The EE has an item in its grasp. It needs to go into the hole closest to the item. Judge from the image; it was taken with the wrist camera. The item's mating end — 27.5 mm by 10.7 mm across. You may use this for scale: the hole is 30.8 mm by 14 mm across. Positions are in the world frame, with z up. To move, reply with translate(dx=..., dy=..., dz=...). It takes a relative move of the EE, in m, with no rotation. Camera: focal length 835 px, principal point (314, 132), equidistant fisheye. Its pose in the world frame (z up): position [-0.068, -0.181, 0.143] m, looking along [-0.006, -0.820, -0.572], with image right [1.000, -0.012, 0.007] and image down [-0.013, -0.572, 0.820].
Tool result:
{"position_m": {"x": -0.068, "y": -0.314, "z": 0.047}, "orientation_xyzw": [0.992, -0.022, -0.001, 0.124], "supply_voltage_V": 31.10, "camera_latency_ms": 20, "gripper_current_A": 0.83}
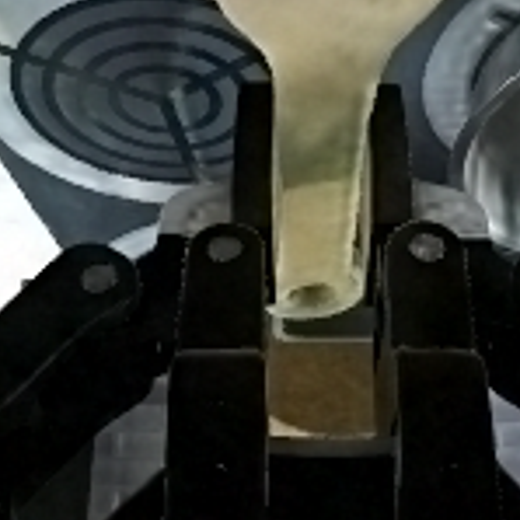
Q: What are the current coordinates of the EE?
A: {"x": -0.068, "y": -0.314, "z": 0.047}

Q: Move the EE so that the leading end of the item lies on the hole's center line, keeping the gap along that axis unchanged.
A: translate(dx=0.008, dy=0.000, dz=0.002)
